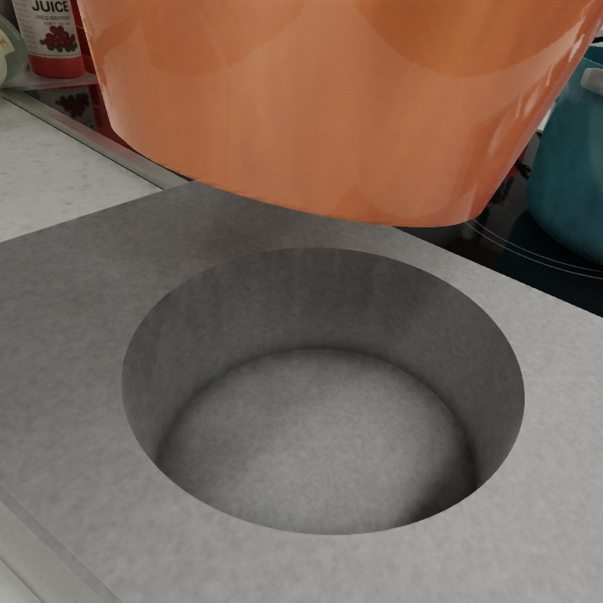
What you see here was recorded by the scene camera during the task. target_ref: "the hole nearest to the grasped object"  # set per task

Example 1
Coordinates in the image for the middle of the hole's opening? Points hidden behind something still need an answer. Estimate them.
(337, 347)
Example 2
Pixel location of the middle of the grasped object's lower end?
(312, 164)
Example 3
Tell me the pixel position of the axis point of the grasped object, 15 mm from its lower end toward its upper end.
(334, 49)
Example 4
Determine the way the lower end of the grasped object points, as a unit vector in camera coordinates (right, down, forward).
[-0.26, 0.87, 0.42]
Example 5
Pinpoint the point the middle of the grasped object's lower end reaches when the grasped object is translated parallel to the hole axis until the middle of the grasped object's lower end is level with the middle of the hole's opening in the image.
(303, 321)
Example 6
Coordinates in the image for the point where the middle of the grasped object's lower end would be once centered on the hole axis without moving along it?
(355, 186)
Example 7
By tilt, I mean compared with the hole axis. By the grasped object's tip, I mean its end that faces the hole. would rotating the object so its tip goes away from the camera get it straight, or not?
yes
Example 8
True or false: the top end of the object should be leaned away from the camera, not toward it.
False
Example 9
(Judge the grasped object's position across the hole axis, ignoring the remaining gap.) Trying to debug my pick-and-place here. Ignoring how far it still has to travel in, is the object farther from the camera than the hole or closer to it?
Farther
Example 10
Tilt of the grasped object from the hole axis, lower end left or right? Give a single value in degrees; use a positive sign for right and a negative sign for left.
-7
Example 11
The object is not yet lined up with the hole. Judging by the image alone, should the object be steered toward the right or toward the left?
Toward the right
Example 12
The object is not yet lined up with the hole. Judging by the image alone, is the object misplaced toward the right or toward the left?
Toward the left
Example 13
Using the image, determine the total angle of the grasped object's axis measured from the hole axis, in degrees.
13°
